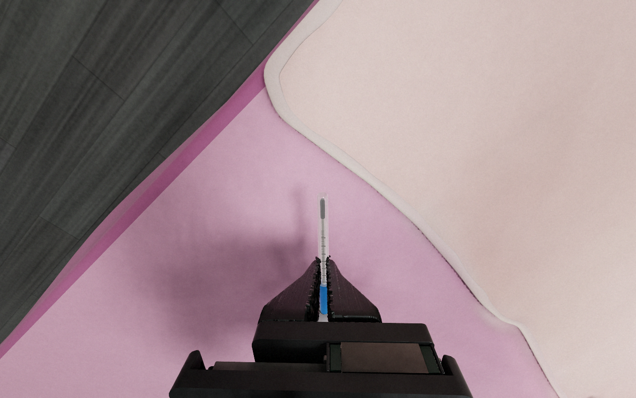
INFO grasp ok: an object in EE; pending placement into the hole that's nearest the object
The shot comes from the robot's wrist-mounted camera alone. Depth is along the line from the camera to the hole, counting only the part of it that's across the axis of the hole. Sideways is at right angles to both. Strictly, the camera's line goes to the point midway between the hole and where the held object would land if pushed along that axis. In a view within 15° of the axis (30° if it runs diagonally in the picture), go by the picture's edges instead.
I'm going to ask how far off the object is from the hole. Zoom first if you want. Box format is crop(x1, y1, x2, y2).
crop(300, 250, 400, 350)
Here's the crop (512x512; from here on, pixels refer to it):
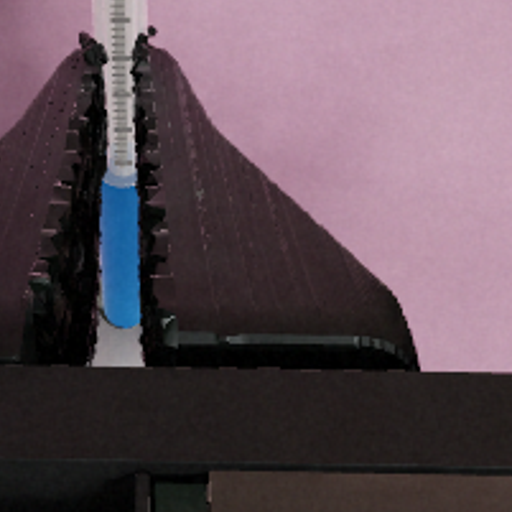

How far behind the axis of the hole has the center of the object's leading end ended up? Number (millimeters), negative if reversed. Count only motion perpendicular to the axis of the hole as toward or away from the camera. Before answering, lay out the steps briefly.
Leading end at (125,308), hole at (122,301)
Gap along the axis ≈ 1.2 mm
Pushed straight in, it lands at (124,311)
Its miss has a component of 7.2 px toward the viewer
Scale that way ≈ 5.58 px/mm
Offset = 7.2 / 5.58 = 1.3 mm
So: -1.3

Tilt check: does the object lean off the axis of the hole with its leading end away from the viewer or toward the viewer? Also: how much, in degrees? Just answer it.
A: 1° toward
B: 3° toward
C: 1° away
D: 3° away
B

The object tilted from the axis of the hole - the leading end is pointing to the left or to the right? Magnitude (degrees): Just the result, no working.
Right, 14°
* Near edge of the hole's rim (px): (111,325)
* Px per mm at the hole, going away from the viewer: 5.6
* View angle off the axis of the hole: 24°
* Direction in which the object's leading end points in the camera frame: [0.03, 0.82, 0.58]
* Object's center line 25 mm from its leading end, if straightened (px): (154,249)
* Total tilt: 15°
